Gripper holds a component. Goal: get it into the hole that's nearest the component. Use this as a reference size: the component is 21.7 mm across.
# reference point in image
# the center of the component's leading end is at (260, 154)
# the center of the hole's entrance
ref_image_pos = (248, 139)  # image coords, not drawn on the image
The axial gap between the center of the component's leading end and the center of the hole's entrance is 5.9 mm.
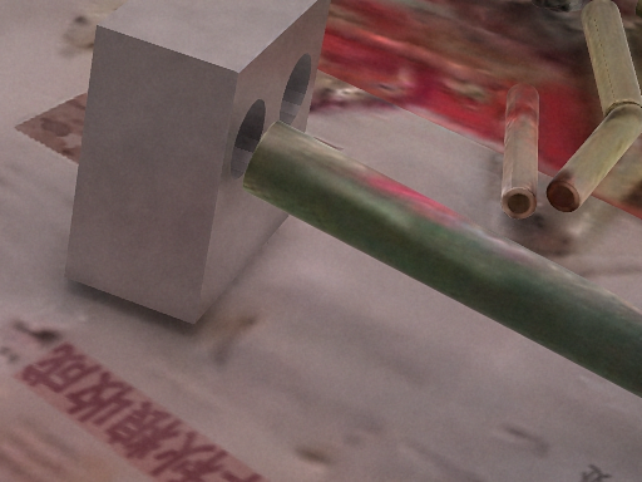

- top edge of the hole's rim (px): (261, 98)
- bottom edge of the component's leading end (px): (242, 190)
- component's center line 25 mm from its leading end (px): (339, 195)
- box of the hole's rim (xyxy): [230, 98, 265, 179]
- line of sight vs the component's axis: 79 degrees
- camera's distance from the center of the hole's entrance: 55.1 cm
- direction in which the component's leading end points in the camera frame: [-0.88, -0.46, 0.14]
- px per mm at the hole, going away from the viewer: 1.0
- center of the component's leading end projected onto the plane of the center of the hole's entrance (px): (240, 148)
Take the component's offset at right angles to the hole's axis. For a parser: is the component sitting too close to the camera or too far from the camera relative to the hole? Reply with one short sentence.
It is too close to the camera.
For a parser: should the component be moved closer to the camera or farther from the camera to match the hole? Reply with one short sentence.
It should be moved farther from the camera.
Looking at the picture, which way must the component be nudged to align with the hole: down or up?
Up
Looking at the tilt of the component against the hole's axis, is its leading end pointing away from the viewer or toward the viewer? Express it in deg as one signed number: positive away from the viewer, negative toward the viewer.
-4
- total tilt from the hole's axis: 9 degrees
